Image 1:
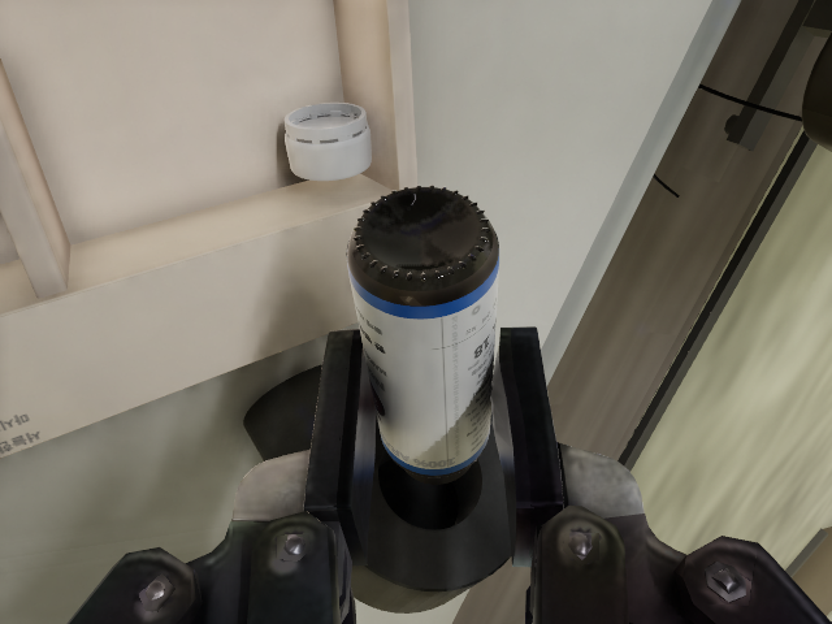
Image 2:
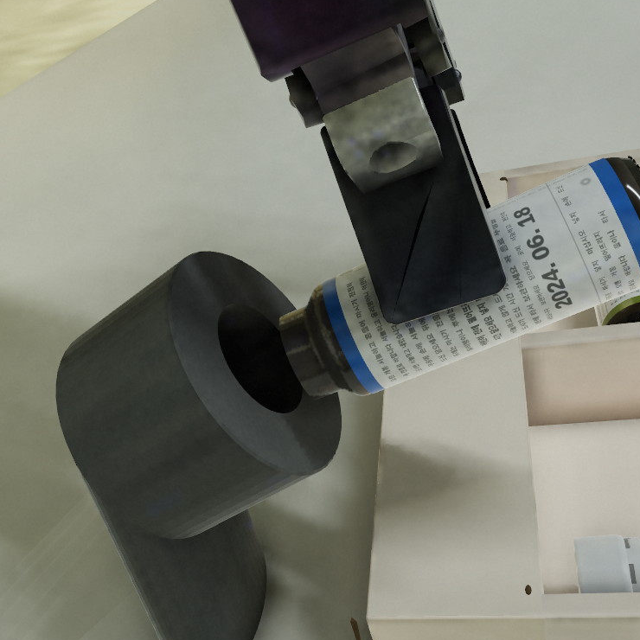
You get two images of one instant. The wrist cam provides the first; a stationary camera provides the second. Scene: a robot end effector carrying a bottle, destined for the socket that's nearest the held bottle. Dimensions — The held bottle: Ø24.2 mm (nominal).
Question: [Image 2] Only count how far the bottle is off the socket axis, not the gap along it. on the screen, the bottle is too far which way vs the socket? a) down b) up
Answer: a
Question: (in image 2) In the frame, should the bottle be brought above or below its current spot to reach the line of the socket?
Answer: Above
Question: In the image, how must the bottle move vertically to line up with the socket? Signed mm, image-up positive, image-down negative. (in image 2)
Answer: +4.1 mm
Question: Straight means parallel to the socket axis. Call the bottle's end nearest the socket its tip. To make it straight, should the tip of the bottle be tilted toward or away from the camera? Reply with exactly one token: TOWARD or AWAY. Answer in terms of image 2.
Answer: AWAY
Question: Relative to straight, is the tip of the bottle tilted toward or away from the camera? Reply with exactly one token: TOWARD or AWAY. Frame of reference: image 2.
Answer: TOWARD
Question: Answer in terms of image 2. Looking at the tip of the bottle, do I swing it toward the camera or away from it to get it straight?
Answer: Away
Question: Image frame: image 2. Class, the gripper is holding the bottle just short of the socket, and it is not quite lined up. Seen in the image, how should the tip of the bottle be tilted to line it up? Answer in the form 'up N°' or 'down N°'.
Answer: down 8°
